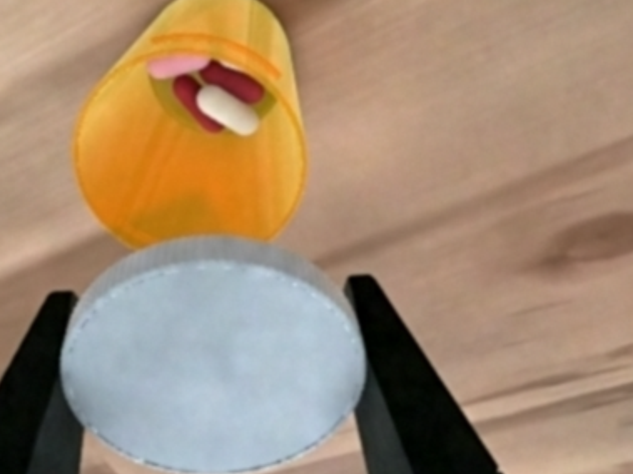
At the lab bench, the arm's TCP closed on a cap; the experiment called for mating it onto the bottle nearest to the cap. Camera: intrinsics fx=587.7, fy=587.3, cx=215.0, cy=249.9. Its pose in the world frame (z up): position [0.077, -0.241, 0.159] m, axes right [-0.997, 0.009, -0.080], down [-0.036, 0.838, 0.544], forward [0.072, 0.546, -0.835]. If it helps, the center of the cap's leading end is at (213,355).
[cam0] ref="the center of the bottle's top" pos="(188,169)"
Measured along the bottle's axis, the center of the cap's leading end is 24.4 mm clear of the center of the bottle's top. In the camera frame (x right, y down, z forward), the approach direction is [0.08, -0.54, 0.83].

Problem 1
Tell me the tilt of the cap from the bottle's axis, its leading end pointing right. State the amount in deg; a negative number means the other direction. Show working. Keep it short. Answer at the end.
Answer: Leading end at (213,355)
10 mm back along its center line: (213,403)
If it were straight, that would be at (207,402)
The difference has a component of 6.3 px right
At about 6.88 px/mm, that's 6.3 / 6.88 = 0.9 mm
Its back end leans asin(0.9 / 10) = 5° that way, so its leading end points left
Answer: -5

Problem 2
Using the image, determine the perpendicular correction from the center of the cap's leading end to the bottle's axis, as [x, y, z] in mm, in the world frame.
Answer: [6.2, -20.7, 0.0]

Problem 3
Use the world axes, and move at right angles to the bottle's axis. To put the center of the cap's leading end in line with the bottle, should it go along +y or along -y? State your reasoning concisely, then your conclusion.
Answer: Move right ≈ -9.7 mm, along [-0.99, 0.17, 0.00]
Move to the far side ≈ -19.3 mm, along [0.17, 0.99, 0.00]
y: -9.7 × 0.17 + -19.3 × 0.99 = -20.8 mm
Answer: -y

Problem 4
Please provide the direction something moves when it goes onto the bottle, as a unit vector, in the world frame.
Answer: [0.00, 0.00, -1.00]

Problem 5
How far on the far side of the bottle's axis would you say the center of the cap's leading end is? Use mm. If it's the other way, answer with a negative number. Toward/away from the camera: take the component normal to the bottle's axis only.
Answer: 19.3

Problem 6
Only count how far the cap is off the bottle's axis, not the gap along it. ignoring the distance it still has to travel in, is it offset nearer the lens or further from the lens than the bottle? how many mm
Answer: further from the lens, 19.3 mm

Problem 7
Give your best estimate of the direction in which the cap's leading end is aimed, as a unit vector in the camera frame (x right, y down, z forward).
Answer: [-0.01, -0.56, 0.83]

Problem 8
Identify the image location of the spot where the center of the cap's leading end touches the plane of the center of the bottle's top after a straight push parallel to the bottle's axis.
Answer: (223,267)
